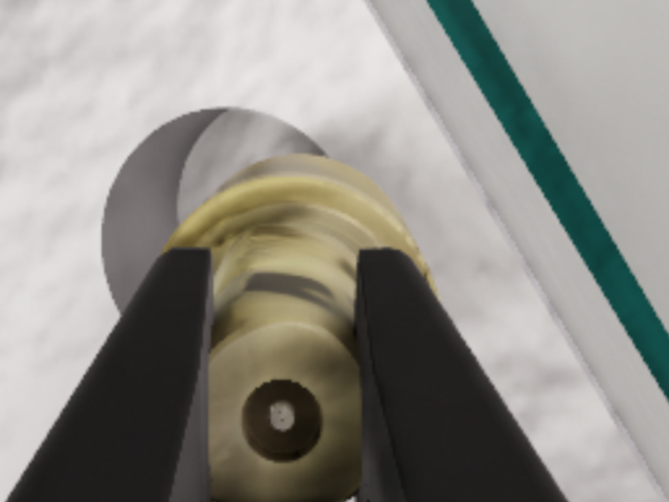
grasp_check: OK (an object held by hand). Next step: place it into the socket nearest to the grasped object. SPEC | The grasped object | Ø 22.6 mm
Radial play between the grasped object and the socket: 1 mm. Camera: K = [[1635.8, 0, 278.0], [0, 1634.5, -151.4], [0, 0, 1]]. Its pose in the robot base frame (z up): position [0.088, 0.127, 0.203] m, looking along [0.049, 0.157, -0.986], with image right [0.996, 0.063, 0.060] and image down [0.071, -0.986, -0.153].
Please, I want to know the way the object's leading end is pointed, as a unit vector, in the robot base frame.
[0.10, 0.13, -0.99]
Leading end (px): (301, 270)
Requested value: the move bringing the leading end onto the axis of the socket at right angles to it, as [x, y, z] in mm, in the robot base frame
[-7.2, 0.9, -2.0]
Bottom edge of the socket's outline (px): (229, 386)
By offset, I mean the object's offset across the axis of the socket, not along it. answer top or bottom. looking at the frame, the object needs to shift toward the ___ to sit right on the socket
top
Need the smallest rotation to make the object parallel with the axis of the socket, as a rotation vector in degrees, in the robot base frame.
[-3, -10, -2]
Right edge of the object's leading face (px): (419, 269)
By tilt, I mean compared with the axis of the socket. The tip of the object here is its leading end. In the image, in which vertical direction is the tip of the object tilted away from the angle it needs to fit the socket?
Up
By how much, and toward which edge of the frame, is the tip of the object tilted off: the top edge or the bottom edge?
4° toward the top edge
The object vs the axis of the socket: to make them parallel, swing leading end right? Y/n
Yes
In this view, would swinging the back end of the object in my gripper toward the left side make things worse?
No
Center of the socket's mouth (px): (229, 245)
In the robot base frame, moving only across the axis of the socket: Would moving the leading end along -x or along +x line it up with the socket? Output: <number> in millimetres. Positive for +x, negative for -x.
-7.2
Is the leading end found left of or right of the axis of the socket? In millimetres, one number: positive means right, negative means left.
7.4
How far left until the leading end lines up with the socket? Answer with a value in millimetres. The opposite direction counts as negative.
7.4
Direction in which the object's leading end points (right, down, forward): [0.05, 0.03, 1.00]
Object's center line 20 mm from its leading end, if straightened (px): (244, 313)
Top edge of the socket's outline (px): (230, 106)
